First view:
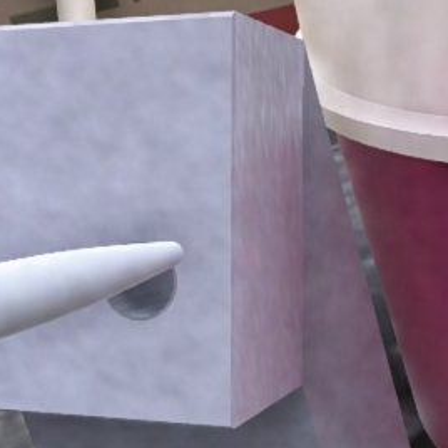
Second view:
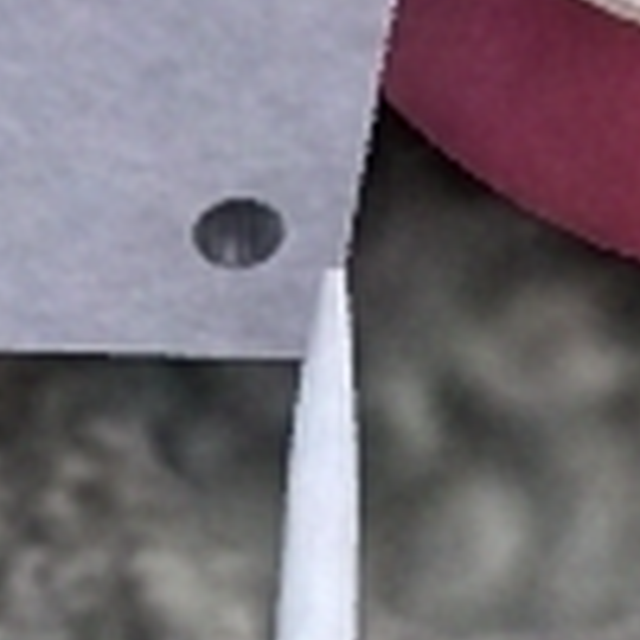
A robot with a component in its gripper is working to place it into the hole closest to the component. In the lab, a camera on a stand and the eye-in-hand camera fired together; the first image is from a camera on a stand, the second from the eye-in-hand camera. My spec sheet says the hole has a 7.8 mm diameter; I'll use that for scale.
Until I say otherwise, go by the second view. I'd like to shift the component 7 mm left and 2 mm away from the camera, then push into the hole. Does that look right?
Not yet. Swing the component's back end 8° right and 2° towards the camera, pivoting on its leading end. Then make that move, and slide it straight in.
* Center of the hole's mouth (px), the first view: (138, 280)
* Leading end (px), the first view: (172, 253)
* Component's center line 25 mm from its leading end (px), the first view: (44, 288)
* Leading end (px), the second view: (331, 278)
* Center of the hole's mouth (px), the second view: (238, 233)
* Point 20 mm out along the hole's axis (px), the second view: (258, 385)
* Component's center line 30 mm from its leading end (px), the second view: (319, 544)
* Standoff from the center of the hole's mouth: 10 mm
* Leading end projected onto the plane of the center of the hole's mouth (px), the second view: (319, 205)
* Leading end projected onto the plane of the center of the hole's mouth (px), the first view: (200, 248)
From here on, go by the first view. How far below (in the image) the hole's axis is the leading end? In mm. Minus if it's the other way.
-2
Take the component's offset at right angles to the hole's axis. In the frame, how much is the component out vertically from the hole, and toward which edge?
2 mm, toward the top edge
